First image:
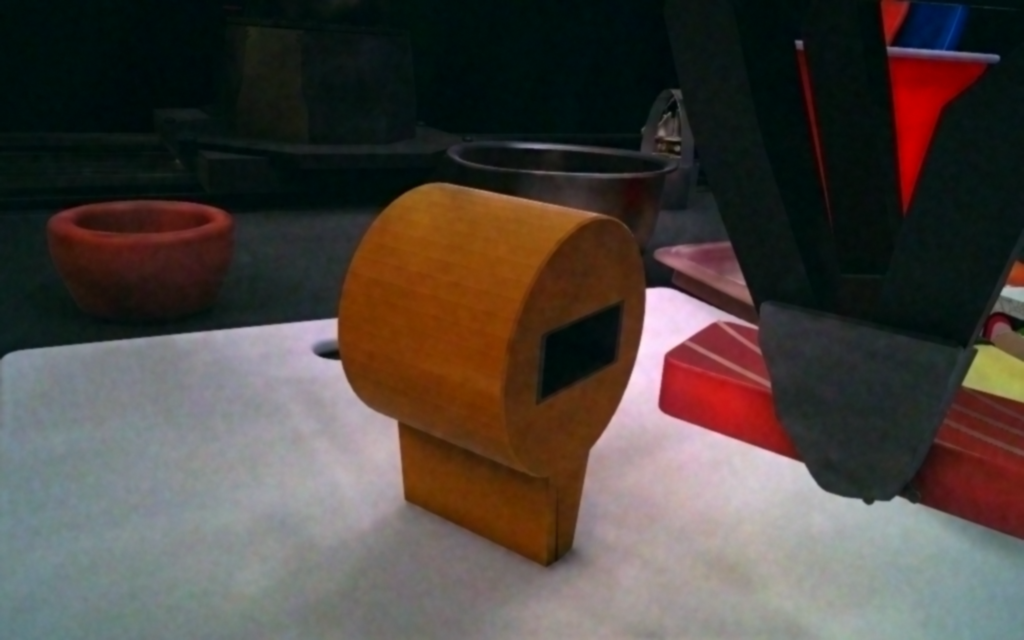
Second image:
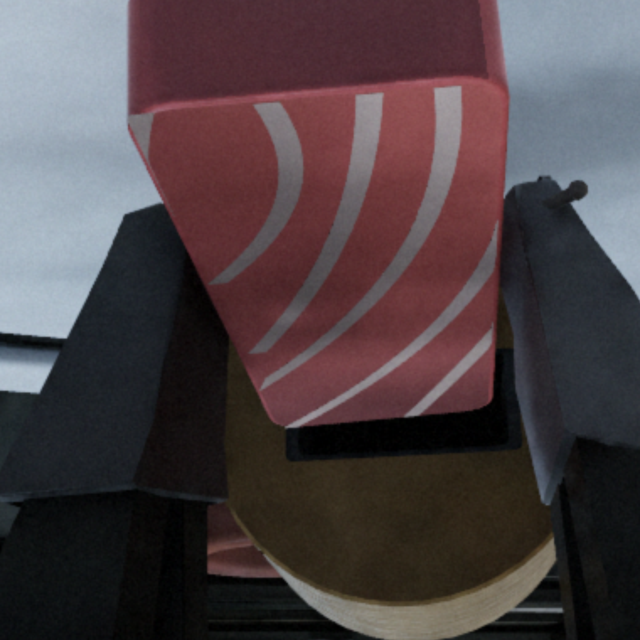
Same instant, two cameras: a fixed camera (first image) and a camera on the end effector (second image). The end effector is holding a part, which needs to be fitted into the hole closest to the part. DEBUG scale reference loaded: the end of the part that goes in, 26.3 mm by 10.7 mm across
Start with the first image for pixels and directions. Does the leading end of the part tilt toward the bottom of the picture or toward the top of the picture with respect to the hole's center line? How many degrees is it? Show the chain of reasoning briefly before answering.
Leading end at [685, 361]
50 mm back along its center line: [973, 450]
If it were straight, that would be at [975, 445]
The difference has a component of 5.6 px toward the bottom of the picture
At about 6.29 px/mm, that's 5.6 / 6.29 = 0.9 mm
Its rear end leans asin(0.9 / 50) = 1° that way, so its leading end points toward the top of the picture
Answer: up, 1°
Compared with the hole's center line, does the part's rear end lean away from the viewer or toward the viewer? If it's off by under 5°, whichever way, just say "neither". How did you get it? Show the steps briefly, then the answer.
If it were straight, the part would be seen about 69° from end-on
It's seen about 70° from end-on
Its rear end leans 70 - 69 = 1° away from the viewer, so its leading end points toward the viewer
Answer: neither
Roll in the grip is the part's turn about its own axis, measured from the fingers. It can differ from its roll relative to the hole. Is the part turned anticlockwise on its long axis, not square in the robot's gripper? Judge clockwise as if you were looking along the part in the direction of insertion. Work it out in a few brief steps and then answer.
Across its leading end, its midline runs from [682, 386] to [689, 335]
Square in the fingers, that would run from [681, 386] to [690, 335]
So it's rolled about 2° anticlockwise
Answer: yes
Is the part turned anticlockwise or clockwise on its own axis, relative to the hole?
anticlockwise
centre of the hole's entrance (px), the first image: [582, 349]
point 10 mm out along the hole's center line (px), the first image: [626, 362]
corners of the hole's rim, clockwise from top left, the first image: [546, 336], [620, 304], [614, 360], [540, 399]
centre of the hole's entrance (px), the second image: [402, 403]
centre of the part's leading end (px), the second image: [380, 378]
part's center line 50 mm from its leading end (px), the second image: [343, 192]
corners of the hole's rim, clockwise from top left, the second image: [297, 364], [503, 353], [509, 444], [298, 455]
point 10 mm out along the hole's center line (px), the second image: [398, 382]
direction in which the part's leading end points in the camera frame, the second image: [0.02, 0.37, 0.93]
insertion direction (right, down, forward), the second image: [0.02, 0.36, 0.93]
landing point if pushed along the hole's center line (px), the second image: [390, 426]
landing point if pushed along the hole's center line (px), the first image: [588, 333]
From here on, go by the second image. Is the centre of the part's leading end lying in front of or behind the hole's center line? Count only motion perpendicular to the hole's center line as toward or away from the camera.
in front
